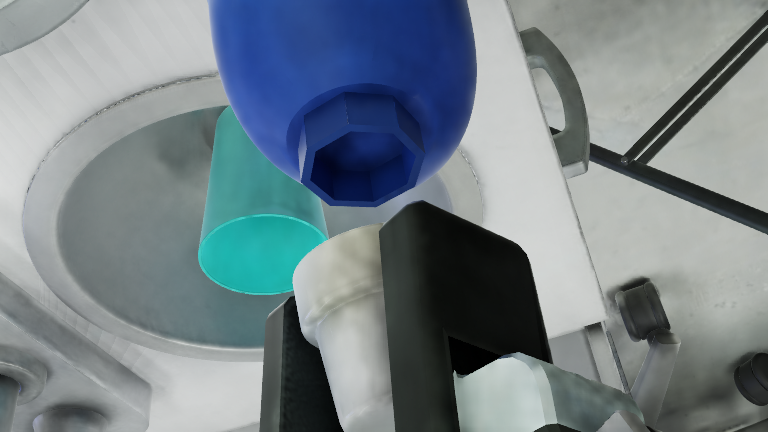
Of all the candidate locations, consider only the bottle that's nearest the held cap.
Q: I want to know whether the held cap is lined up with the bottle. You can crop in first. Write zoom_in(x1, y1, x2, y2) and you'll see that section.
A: zoom_in(220, 90, 550, 420)
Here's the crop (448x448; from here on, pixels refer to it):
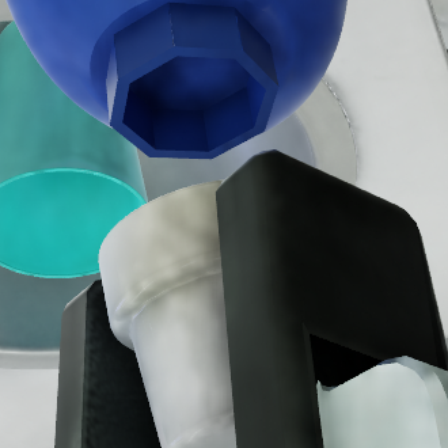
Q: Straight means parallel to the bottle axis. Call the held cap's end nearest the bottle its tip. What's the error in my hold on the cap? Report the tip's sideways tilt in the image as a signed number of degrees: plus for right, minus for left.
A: -6°
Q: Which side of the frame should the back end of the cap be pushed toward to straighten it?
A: Left
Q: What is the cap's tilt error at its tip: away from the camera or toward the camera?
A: The tip is off by 10° toward the camera.
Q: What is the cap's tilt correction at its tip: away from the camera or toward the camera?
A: The tip needs 10° away from the camera.
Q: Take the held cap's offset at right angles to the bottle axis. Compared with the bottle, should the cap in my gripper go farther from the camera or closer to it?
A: It should go closer to the camera.
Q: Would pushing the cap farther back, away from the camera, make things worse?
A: Yes
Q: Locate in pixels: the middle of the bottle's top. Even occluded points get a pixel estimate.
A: [193, 106]
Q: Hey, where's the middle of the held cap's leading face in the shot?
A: [211, 236]
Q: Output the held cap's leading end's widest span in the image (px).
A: 230 px
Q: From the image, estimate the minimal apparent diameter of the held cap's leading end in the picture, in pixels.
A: 103 px
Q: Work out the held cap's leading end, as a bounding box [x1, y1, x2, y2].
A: [97, 174, 321, 289]
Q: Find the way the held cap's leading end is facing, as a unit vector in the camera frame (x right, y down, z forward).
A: [-0.22, -0.84, 0.50]
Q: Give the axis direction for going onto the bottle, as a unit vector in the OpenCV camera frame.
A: [-0.11, -0.76, 0.64]
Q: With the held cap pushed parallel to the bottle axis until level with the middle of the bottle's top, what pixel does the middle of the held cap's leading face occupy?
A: [197, 130]
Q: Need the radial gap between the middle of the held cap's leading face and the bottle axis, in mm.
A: 4.1 mm
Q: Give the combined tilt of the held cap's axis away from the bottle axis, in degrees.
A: 11 degrees
